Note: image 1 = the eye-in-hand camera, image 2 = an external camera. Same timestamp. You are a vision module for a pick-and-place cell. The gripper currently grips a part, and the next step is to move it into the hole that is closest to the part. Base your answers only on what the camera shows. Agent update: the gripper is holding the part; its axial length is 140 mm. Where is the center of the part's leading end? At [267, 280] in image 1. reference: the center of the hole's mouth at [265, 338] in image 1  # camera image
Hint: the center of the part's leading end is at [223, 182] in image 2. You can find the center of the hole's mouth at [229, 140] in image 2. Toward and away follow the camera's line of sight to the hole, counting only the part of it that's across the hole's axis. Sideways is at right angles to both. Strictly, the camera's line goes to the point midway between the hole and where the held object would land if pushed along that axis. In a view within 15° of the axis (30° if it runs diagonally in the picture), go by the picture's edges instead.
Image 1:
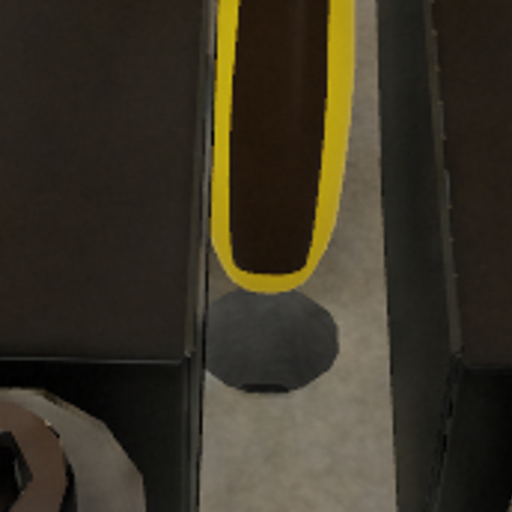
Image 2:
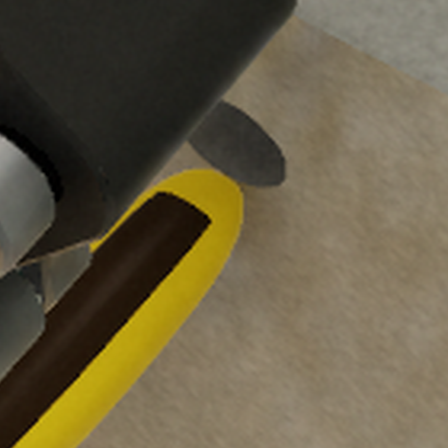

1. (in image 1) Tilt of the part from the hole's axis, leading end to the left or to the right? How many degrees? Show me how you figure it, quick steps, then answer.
Leading end at [267, 280]
20 mm back along its center line: [275, 124]
If it were straight, that would be at [272, 128]
The difference has a component of 2.7 px to the right
At about 12.79 px/mm, that's 2.7 / 12.79 = 0.2 mm
Its back end leans asin(0.2 / 20) = 1° that way, so its leading end points to the left
Answer: 1° left

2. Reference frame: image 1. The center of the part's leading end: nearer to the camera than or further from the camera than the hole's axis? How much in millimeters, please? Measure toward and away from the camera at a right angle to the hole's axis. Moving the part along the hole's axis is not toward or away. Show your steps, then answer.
Image 1: leading end at [267, 280], hole at [265, 338]
Image 2: leading end at [223, 182], hole at [229, 140]
Let g be the gap along the axis, d the offset away from image 1's camera, and s the offset to the right in image 1
s ≈ 0.0 mm
In image 1 it looks 4.7 mm out along the axis: 0.55 g + 0.83 d = 4.7
In image 2 it looks 3.1 mm out along the axis: 0.86 g + 0.47 d + 0.21 s = 3.1
Solving: g = 0.8 mm, d = 5.1 mm
Answer: 5.1 mm further

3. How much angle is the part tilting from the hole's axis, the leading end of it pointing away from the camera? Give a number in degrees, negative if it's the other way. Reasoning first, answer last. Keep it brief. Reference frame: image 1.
Leading end at [267, 280]
20 mm back along its center line: [275, 124]
If it were straight, that would be at [272, 128]
The difference has a component of 4.1 px further from the camera
At about 9.97 px/mm, that's 4.1 / 9.97 = 0.4 mm
Its back end leans asin(0.4 / 20) = 1° that way, so its leading end points nearer to the camera
Answer: -1
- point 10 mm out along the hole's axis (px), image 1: [268, 266]
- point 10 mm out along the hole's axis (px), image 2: [164, 214]
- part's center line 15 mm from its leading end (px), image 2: [125, 294]
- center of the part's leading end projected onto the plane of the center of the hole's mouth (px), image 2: [229, 175]
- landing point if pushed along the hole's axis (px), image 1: [267, 286]

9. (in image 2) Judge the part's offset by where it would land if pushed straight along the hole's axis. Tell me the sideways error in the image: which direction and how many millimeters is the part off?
Right, 2.1 mm

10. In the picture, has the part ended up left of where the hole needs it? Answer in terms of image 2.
No

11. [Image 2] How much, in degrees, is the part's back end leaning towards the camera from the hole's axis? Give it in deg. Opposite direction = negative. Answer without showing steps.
-1

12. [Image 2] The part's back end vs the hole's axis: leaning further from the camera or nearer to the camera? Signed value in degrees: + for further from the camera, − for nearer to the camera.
1
